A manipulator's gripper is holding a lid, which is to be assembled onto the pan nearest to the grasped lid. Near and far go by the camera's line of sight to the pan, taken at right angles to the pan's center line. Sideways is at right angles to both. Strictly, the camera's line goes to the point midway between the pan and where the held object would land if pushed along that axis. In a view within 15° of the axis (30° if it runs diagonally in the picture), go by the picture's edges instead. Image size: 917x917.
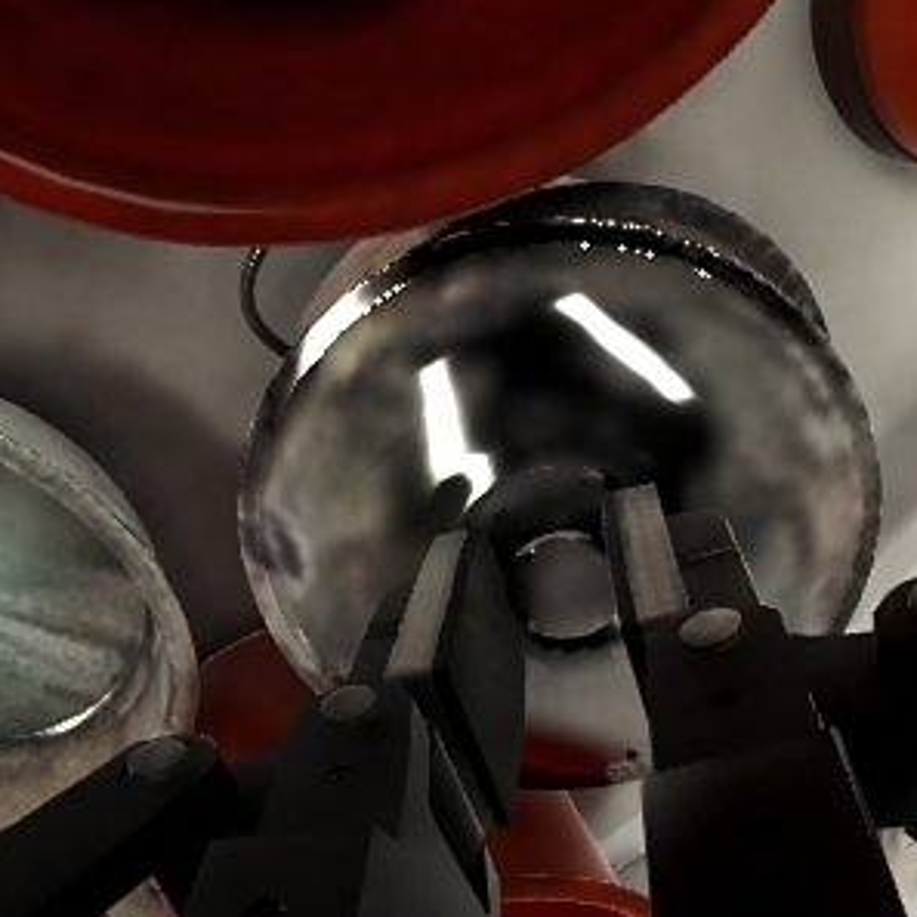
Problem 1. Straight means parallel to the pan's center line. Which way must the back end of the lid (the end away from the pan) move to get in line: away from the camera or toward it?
Away from the camera
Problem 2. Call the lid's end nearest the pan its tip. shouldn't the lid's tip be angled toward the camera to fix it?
yes
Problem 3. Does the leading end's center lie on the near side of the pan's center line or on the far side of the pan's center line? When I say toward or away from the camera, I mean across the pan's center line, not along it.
Near side
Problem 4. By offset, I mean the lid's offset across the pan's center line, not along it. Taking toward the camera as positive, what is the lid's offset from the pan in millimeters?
8.5 mm
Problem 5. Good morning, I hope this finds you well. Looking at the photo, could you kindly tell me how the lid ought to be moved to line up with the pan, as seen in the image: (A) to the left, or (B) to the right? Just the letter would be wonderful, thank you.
B
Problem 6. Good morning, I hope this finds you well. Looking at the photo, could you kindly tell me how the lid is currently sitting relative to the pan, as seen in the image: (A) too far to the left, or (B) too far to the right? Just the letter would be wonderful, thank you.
A
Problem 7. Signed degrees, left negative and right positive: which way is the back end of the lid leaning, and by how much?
-13°
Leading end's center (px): [563, 543]
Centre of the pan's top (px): [584, 487]
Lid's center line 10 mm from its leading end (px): [565, 577]
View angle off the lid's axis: 27°
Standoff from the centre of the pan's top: 18.4 mm
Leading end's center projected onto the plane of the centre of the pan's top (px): [518, 482]
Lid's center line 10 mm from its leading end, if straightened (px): [591, 581]
